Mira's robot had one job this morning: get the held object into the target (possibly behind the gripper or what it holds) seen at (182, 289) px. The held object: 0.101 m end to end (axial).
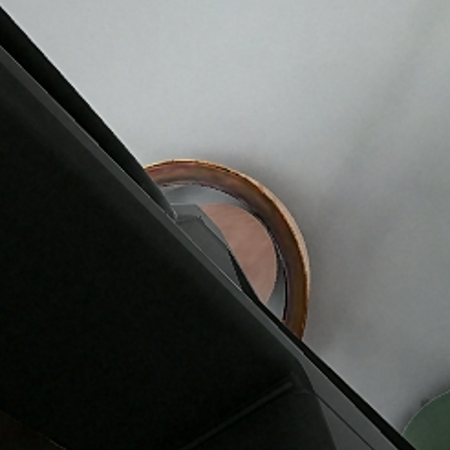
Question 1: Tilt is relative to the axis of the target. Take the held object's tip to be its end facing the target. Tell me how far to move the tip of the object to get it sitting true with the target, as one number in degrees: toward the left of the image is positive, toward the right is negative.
7°
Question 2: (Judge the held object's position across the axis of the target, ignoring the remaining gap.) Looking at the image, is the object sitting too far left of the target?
No
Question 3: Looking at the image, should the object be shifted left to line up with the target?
Yes
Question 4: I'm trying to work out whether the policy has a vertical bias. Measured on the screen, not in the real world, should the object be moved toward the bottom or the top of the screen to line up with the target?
Bottom
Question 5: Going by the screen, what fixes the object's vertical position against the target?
Bring it lower
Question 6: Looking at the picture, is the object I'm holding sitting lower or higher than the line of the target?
higher
